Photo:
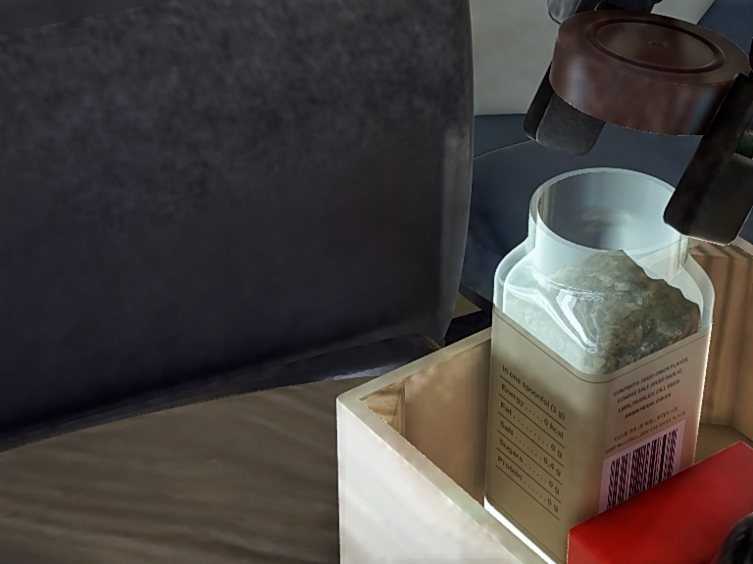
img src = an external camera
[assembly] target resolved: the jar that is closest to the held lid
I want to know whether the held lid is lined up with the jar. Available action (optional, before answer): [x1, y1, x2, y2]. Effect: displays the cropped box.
[433, 0, 753, 320]
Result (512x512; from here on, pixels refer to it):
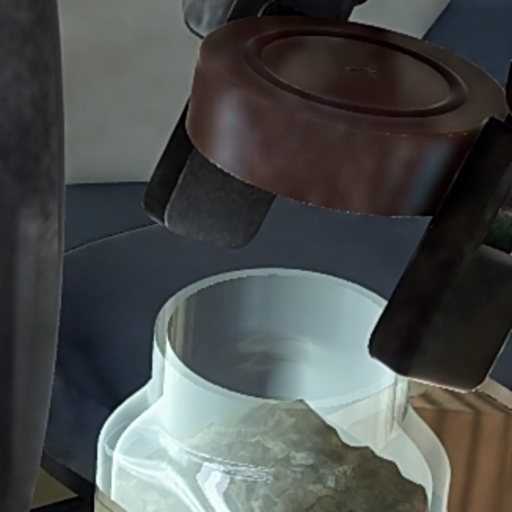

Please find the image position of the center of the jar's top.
(283, 335)

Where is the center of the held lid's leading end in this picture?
(337, 151)

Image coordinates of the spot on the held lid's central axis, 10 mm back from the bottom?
(352, 87)

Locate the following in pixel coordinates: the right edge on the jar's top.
(415, 346)

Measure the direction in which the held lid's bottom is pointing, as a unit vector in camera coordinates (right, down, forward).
[-0.14, 0.87, 0.48]

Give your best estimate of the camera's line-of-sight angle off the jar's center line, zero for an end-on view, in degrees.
57

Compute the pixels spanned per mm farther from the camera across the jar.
3.6

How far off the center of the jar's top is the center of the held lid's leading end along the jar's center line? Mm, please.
30.8 mm

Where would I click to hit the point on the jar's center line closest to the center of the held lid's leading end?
(299, 155)

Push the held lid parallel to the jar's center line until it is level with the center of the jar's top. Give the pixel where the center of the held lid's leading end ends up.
(320, 332)

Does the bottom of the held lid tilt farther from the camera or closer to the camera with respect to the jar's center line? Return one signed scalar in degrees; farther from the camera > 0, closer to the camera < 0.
-8

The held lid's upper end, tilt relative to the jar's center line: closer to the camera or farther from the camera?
Farther

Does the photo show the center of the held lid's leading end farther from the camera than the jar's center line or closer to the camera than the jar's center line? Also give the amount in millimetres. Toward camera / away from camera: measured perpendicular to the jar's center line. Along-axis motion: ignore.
1.9 mm farther

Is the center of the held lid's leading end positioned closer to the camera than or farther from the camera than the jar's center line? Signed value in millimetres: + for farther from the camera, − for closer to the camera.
1.9

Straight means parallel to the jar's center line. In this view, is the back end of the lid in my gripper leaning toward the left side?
No

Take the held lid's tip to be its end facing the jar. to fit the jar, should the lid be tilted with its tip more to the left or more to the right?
right

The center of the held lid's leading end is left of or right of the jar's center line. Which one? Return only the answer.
Right

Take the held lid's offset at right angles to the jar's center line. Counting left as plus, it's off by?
-5.3 mm
